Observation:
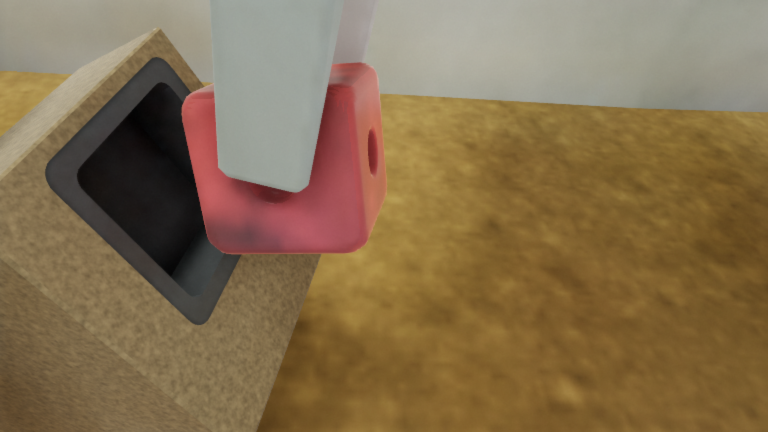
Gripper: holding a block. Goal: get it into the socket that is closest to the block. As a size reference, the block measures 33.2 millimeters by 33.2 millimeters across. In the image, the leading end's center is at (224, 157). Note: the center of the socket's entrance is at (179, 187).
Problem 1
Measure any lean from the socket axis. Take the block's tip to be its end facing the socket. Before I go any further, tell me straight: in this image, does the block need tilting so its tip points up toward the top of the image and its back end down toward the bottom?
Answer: No
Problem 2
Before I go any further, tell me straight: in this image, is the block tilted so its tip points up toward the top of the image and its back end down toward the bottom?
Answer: Yes
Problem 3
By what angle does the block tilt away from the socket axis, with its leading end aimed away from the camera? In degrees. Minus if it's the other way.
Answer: -13
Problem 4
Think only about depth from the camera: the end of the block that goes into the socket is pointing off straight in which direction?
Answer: Toward the camera
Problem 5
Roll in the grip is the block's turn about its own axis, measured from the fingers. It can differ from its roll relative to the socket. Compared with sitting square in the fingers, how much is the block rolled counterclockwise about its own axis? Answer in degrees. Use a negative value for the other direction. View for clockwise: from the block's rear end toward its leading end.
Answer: -2
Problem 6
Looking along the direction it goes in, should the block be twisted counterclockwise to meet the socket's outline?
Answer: Yes.
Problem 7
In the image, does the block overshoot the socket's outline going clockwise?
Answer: Yes.
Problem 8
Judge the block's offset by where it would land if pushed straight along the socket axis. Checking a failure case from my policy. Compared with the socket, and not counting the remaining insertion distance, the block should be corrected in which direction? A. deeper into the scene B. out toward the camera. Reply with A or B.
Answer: B
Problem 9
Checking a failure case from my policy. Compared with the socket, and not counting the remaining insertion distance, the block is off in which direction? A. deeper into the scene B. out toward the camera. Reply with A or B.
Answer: A
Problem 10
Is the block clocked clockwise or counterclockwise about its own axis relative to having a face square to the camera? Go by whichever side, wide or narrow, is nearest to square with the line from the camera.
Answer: counterclockwise
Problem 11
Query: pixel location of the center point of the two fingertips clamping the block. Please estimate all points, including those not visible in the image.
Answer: (292, 148)
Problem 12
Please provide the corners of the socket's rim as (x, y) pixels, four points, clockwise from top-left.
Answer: (162, 76), (255, 194), (197, 303), (70, 177)
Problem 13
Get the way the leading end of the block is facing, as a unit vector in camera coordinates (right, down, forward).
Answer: [-0.99, 0.02, 0.17]
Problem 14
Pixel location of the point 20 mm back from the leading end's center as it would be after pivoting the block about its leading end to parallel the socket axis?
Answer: (297, 130)
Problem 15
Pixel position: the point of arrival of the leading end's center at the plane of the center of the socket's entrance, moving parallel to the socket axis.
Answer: (185, 171)
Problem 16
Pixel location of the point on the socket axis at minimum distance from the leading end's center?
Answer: (218, 173)
